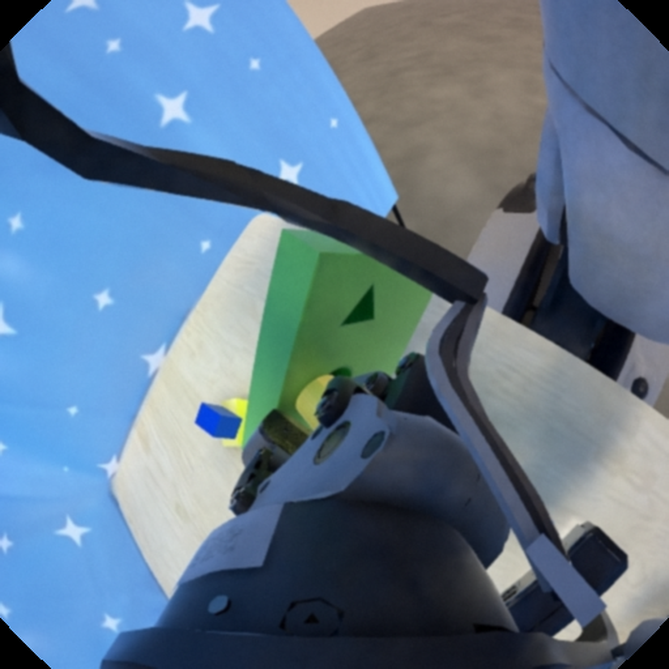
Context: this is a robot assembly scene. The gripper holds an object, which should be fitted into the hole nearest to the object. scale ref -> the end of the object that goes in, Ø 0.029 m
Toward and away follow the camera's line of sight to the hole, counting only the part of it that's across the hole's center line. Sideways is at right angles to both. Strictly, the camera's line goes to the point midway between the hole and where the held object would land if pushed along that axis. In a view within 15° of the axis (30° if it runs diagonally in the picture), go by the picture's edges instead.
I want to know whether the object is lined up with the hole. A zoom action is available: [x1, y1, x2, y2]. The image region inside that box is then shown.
[230, 320, 380, 470]
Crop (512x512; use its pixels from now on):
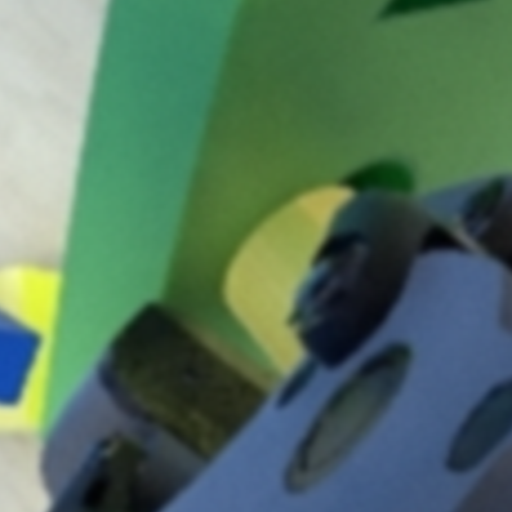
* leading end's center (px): [295, 253]
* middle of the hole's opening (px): [349, 227]
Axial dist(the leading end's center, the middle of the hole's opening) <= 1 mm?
yes
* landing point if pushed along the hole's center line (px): [292, 250]
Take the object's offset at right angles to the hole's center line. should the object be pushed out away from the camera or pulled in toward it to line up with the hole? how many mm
pushed out away from the camera, 8 mm
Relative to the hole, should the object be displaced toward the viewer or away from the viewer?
Away from the viewer
